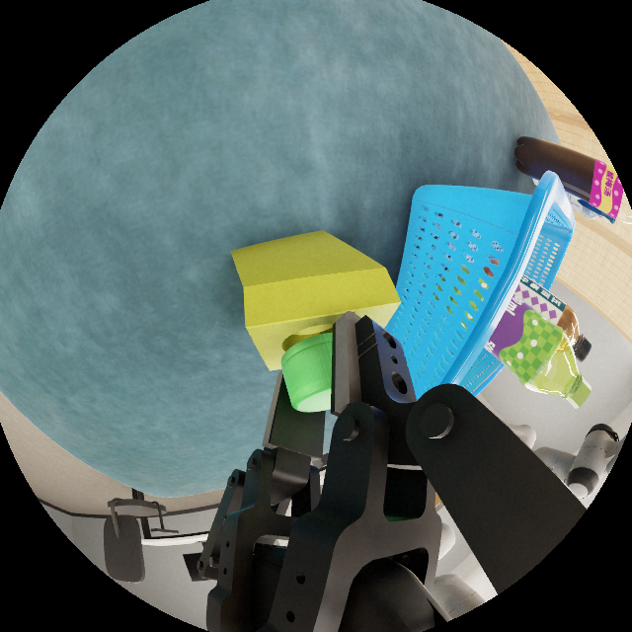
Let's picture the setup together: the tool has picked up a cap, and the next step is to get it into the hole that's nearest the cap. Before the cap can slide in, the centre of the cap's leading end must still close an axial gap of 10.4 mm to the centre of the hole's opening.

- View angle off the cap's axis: 63°
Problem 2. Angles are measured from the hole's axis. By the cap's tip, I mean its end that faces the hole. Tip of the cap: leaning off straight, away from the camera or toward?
Away
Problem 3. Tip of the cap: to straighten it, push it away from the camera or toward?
Toward
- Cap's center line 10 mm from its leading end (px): [327, 378]
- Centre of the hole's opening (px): [317, 341]
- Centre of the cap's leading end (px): [319, 355]
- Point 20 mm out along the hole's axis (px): [327, 384]
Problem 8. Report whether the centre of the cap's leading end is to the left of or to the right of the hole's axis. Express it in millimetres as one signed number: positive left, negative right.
0
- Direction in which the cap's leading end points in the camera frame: [-0.25, -0.76, 0.59]
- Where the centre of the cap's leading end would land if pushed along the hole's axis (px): [314, 331]
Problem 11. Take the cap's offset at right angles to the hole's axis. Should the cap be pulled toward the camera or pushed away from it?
pushed
